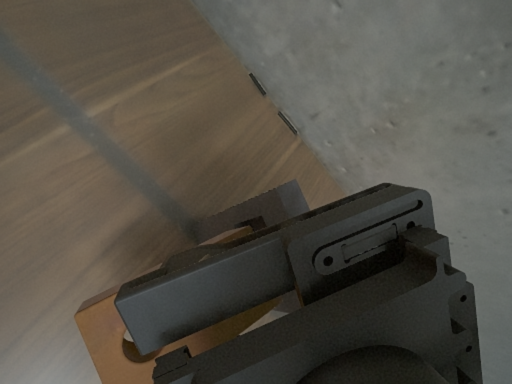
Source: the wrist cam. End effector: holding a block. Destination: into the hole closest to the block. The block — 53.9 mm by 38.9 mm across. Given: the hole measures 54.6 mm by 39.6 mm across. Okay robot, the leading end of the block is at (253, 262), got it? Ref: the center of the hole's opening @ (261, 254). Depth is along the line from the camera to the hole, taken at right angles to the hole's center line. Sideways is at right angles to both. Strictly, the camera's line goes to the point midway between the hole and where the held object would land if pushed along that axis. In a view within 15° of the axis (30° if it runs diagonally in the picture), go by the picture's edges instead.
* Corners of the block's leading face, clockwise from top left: (228, 230), (251, 224), (284, 301), (256, 294)
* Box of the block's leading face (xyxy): [228, 224, 284, 301]
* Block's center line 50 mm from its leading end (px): (189, 301)
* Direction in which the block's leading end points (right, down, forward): [0.79, -0.34, 0.52]
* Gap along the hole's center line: 9 mm
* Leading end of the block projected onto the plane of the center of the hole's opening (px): (263, 256)
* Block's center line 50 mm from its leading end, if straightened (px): (192, 303)
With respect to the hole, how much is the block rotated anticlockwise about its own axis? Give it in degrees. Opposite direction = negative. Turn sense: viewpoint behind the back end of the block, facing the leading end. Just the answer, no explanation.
-0.3
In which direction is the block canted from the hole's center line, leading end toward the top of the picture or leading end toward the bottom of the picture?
Down
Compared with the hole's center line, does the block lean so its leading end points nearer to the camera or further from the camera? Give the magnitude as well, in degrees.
Nearer, 5.8°
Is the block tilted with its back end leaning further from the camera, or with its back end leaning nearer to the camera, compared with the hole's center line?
Further
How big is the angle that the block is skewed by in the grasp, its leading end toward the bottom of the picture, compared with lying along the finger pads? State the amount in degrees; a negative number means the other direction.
3.0
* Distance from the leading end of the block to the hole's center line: 2 mm
